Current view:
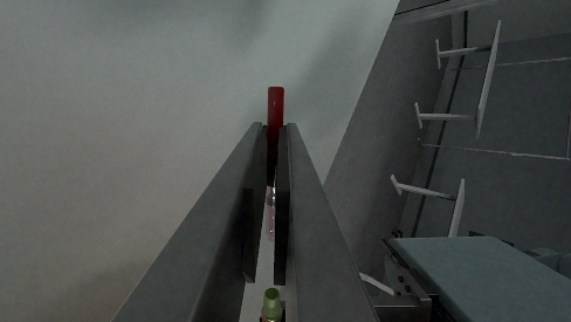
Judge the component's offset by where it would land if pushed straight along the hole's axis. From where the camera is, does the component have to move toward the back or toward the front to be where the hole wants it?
back
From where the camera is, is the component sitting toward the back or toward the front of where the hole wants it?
front
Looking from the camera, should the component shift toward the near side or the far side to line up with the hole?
Far side
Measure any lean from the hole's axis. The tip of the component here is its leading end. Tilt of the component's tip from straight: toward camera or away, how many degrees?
Away, 9°
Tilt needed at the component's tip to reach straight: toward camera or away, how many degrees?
Toward, 9°
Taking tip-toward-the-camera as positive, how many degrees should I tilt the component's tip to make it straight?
9 degrees
